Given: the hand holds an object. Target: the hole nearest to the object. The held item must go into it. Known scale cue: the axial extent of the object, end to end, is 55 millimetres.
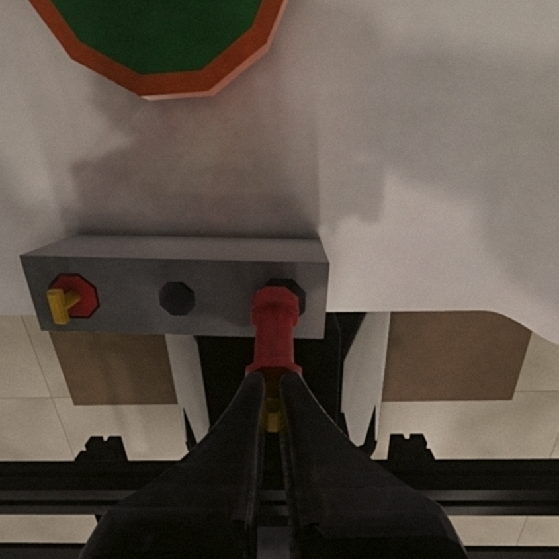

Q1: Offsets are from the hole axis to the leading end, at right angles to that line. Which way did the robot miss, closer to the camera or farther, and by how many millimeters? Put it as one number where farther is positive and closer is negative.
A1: -2.1 mm

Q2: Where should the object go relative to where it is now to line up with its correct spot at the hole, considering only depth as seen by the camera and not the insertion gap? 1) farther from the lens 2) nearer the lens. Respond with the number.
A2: 1

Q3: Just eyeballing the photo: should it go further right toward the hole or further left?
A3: It should go further right.

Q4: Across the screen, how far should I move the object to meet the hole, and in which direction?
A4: 2.6 mm to the right

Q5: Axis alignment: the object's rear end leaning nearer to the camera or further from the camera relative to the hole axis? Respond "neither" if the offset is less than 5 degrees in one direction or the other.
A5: further

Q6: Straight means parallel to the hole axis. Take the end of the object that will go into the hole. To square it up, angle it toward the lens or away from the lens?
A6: Away from the lens

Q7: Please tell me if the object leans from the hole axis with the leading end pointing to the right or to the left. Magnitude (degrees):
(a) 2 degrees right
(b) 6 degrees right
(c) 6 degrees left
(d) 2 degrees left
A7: d
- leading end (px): [274, 302]
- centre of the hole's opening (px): [281, 301]
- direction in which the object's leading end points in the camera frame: [0.01, -0.72, 0.69]
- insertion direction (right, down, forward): [0.03, -0.42, 0.91]
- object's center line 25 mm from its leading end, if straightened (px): [272, 328]
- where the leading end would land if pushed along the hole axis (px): [275, 296]
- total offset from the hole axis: 3.4 mm
